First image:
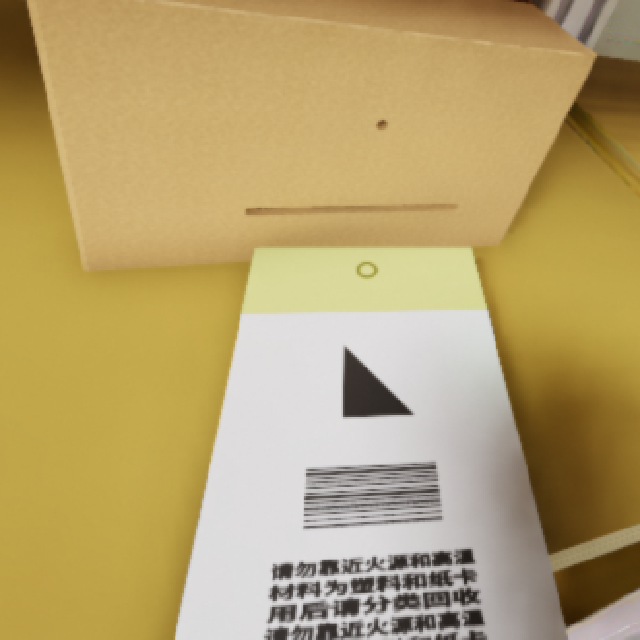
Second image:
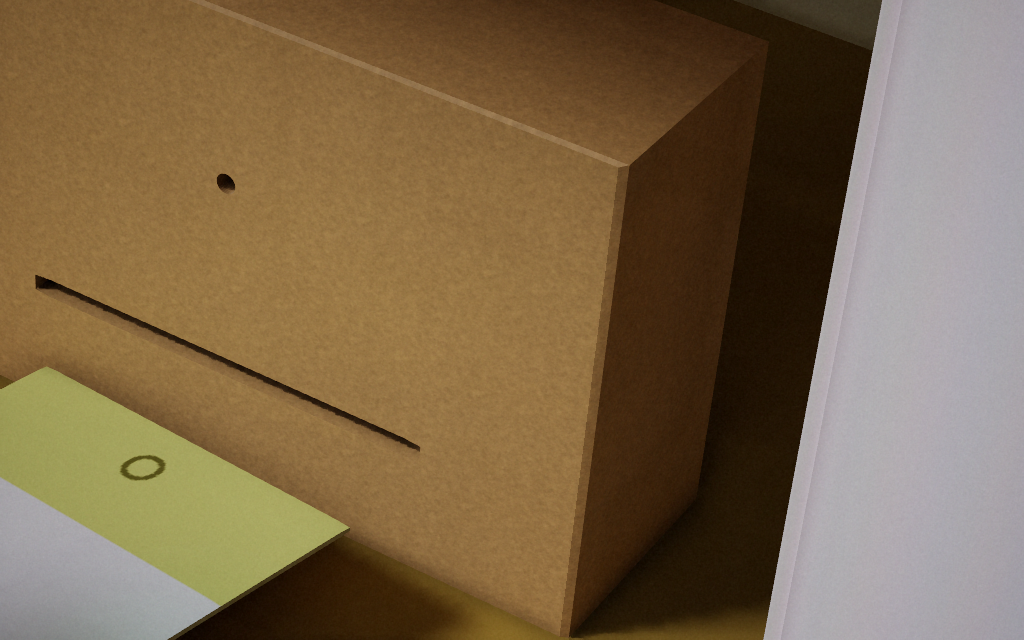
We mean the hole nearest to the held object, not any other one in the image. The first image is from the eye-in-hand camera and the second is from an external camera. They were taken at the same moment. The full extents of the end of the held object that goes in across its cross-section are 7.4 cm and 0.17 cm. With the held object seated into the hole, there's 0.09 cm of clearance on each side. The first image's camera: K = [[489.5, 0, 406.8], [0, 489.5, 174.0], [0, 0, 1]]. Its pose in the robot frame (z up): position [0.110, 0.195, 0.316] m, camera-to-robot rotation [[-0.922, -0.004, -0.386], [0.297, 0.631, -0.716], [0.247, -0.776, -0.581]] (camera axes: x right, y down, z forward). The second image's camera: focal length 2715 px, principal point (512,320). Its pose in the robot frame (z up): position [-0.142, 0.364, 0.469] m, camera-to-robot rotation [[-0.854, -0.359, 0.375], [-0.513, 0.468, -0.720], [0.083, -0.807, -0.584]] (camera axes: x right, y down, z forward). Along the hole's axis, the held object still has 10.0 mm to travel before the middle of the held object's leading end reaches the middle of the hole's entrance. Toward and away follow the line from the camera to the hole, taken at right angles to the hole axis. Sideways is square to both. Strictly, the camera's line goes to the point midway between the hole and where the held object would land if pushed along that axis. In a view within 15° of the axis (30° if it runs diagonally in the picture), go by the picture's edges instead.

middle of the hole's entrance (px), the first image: (360,209)
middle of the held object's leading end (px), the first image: (366,248)
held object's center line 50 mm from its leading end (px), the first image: (370,392)
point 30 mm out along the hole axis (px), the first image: (383,277)
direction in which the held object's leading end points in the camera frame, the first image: [-0.08, -0.65, 0.76]
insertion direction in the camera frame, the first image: [-0.30, -0.63, 0.72]
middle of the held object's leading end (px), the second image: (190,443)
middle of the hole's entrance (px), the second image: (221,365)
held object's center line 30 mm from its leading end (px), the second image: (42,530)
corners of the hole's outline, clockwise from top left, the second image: (35,273), (420,445), (418,463), (35,290)
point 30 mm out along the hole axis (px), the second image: (105,459)
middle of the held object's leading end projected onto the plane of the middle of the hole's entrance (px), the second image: (227,413)
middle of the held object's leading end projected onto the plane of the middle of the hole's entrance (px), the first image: (359,227)
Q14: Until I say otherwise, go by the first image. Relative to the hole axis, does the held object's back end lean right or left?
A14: left
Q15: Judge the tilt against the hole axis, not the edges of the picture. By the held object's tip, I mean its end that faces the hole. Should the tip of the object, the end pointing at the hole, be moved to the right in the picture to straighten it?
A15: No
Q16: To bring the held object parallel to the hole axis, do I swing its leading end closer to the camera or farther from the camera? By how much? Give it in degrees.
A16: closer, 3°
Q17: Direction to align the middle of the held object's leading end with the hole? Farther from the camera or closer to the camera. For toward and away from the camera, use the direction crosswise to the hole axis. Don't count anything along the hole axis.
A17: closer
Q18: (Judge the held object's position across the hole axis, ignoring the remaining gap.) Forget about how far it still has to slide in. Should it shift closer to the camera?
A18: Yes
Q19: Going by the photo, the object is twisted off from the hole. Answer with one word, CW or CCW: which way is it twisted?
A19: CCW
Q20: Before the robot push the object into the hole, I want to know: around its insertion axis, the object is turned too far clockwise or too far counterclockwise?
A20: Too far counterclockwise
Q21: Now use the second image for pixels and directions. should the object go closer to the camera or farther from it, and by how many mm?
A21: closer to the camera, 6.4 mm
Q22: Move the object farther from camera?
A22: No
